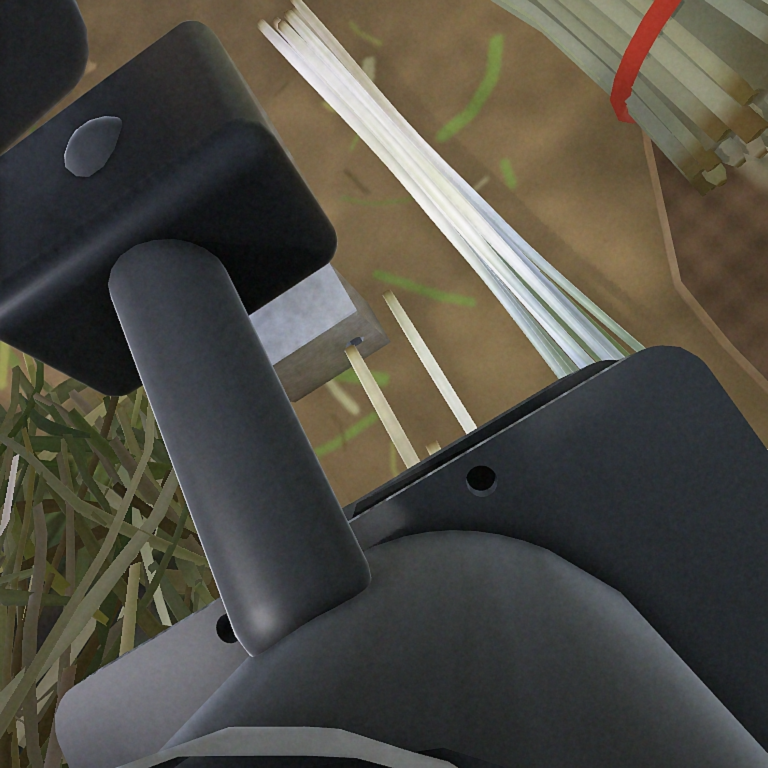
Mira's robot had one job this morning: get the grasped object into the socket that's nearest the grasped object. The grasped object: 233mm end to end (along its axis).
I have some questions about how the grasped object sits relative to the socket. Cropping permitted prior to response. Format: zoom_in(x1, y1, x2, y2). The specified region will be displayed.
zoom_in(300, 320, 400, 420)
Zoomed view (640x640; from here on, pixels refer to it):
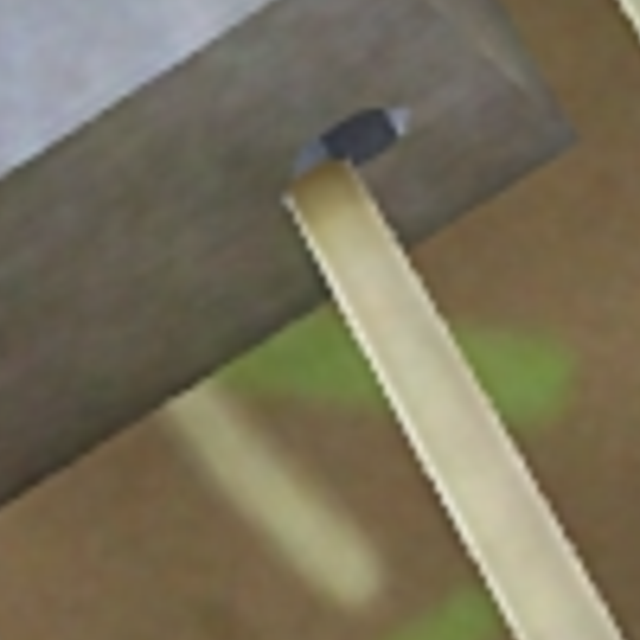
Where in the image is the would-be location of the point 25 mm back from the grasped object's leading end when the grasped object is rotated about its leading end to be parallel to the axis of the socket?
x=532, y=564
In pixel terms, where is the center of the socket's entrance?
x=351, y=144
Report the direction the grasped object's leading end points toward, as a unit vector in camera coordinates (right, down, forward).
[-0.49, -0.84, 0.24]
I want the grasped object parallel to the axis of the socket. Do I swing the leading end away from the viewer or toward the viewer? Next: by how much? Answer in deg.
away, 0.7 degrees
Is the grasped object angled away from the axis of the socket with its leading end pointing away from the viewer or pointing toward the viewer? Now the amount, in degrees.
toward, 0.7 degrees
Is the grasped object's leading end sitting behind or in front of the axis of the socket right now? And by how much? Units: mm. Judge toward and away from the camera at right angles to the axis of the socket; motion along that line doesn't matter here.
in front, 4.5 mm
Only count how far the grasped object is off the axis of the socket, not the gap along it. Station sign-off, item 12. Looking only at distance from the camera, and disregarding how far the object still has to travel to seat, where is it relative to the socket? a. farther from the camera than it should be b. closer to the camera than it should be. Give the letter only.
b
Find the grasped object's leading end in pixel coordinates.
x=315, y=177
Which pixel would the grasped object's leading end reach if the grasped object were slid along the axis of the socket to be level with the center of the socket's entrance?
x=296, y=143
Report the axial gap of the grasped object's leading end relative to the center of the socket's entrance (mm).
2.3 mm
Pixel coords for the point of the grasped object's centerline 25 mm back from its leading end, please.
x=536, y=562
